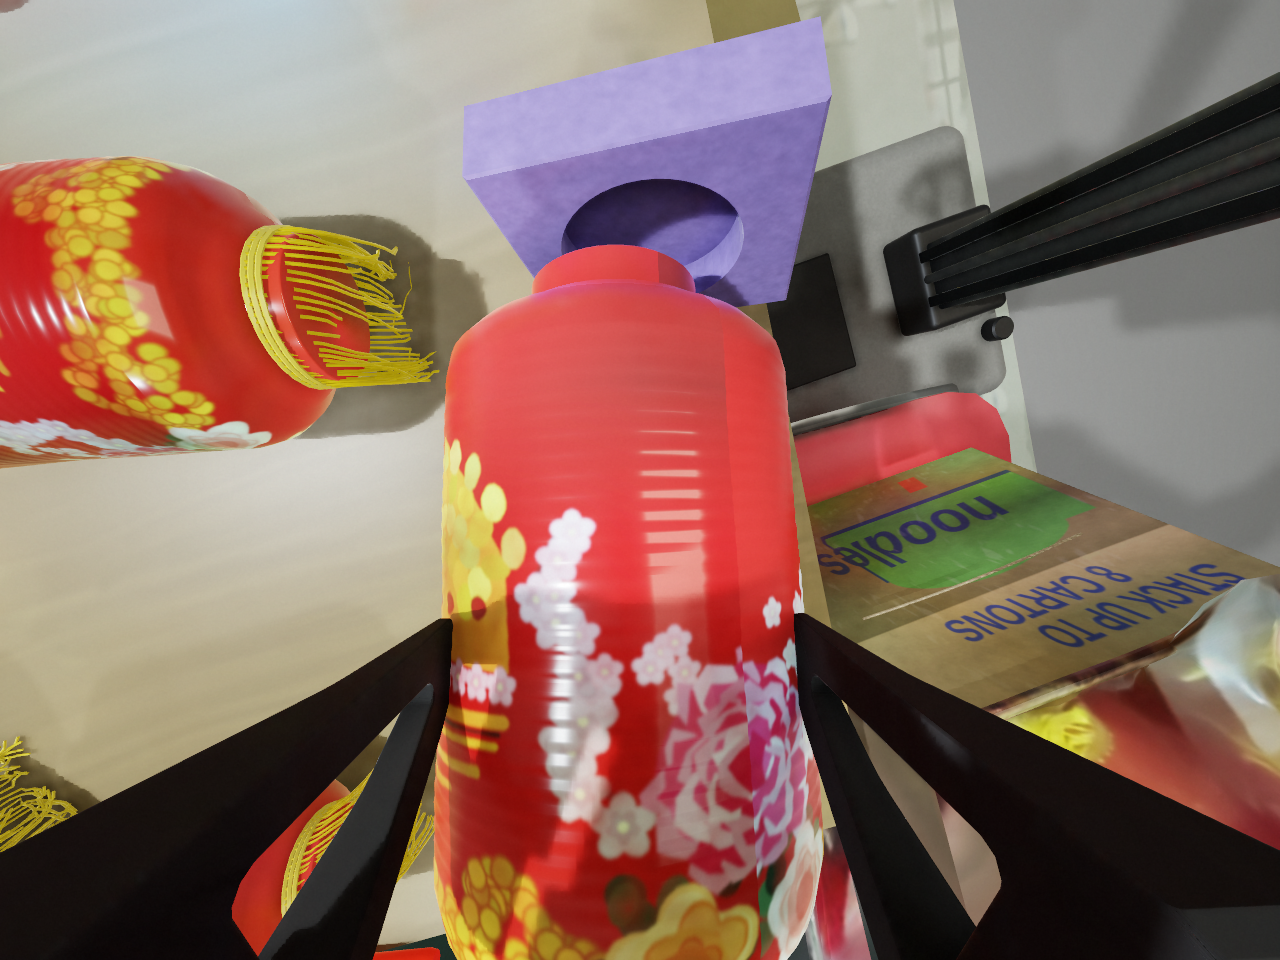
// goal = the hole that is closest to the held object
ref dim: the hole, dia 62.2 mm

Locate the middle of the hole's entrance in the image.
[652, 254]
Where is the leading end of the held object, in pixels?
[614, 294]
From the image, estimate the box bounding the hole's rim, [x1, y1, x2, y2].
[561, 178, 743, 304]
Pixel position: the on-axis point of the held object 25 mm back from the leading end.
[616, 363]
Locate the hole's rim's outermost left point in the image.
[562, 259]
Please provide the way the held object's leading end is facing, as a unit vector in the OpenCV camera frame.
[-0.04, -0.99, 0.13]
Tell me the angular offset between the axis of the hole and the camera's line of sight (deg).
53
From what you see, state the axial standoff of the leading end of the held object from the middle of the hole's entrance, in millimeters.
12.2
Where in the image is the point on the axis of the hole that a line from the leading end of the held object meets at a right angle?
[654, 286]
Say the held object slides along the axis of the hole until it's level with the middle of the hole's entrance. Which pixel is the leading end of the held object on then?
[613, 263]
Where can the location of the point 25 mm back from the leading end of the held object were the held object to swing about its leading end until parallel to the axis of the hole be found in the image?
[617, 361]
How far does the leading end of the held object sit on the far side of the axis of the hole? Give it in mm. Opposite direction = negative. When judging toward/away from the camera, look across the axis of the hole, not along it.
3.6
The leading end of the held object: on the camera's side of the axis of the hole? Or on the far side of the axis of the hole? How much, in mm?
3.6 mm to the far side
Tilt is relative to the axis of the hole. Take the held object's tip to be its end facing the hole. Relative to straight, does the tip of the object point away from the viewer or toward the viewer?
toward
